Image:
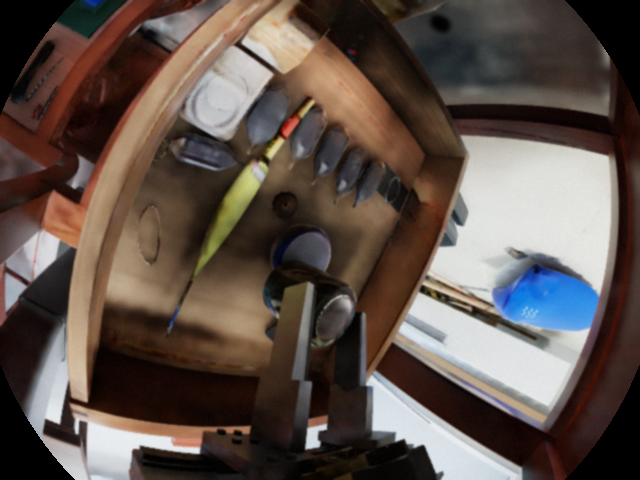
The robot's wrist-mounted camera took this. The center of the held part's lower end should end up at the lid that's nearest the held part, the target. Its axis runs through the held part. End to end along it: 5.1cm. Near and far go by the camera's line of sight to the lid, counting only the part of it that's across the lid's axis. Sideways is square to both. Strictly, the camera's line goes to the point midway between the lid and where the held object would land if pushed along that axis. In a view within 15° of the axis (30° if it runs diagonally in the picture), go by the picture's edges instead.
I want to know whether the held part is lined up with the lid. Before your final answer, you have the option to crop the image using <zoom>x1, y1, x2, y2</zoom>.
<zoom>180, 190, 340, 350</zoom>
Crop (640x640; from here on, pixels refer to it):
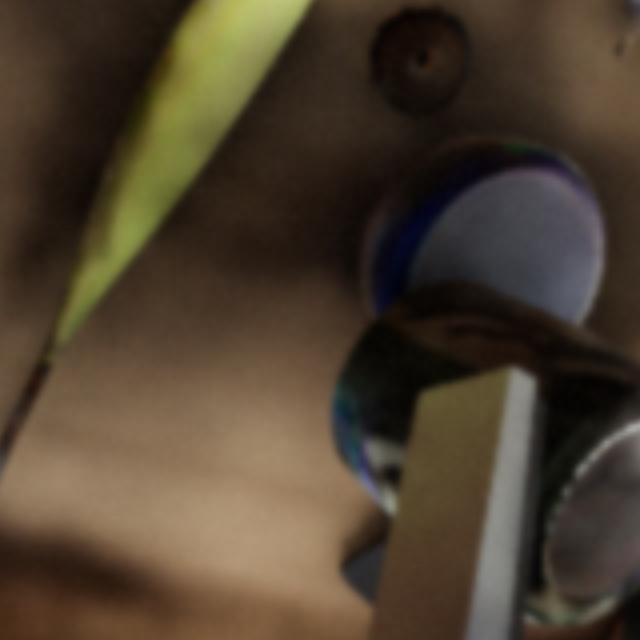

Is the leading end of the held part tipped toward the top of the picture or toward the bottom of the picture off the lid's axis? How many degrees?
7° down

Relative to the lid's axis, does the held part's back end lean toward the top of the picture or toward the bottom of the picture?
Up

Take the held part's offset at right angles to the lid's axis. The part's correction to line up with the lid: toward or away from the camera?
Away
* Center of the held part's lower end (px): (424, 383)
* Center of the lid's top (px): (506, 274)
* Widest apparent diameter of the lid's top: 250 px
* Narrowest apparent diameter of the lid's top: 198 px
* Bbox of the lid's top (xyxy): [393, 152, 607, 390]
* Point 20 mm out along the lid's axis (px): (572, 314)
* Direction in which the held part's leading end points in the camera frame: [-0.62, -0.15, 0.77]
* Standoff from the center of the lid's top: 4.4 mm
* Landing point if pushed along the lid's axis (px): (413, 373)
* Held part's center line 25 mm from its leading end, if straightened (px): (502, 452)
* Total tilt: 7°
